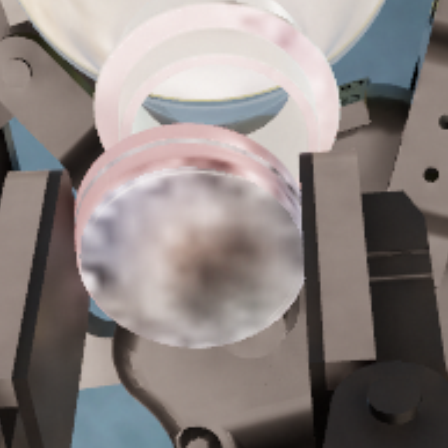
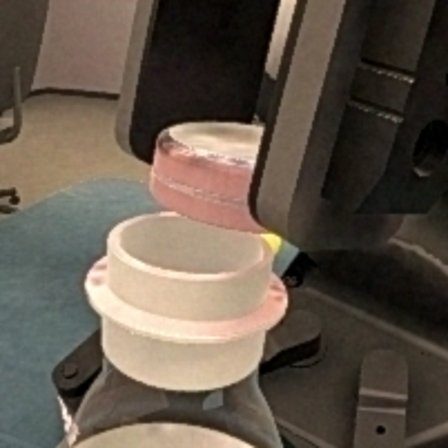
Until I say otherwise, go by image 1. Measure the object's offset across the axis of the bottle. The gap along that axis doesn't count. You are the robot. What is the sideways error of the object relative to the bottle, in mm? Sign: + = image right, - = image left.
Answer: -3.1 mm
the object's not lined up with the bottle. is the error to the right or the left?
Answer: to the left
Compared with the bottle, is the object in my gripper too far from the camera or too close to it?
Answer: It's too far from the camera.
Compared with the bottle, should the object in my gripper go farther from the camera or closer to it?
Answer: It should go closer to the camera.
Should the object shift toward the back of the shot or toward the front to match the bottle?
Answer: Toward the front
